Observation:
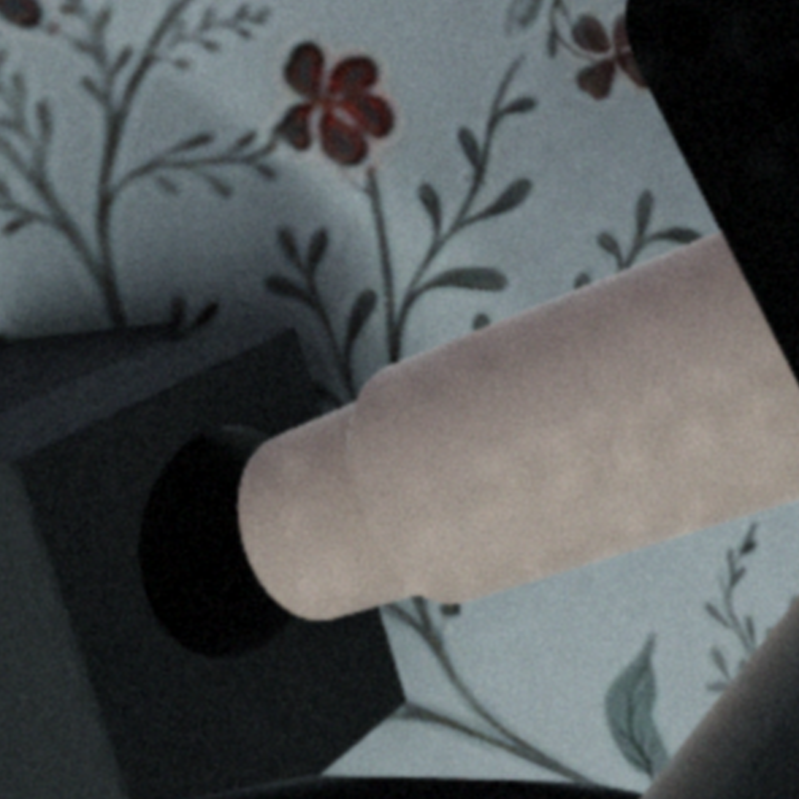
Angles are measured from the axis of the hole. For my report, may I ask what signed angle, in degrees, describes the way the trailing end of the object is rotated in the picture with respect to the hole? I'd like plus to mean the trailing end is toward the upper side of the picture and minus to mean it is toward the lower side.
+14°

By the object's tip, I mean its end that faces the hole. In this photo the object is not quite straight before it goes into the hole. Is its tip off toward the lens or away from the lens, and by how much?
Toward the lens, 6°

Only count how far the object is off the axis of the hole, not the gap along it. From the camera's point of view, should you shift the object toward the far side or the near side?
The far side

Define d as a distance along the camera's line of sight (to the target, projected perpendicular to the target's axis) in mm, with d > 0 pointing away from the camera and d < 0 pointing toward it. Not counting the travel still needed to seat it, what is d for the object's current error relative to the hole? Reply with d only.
-6.2

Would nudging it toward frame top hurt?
Yes
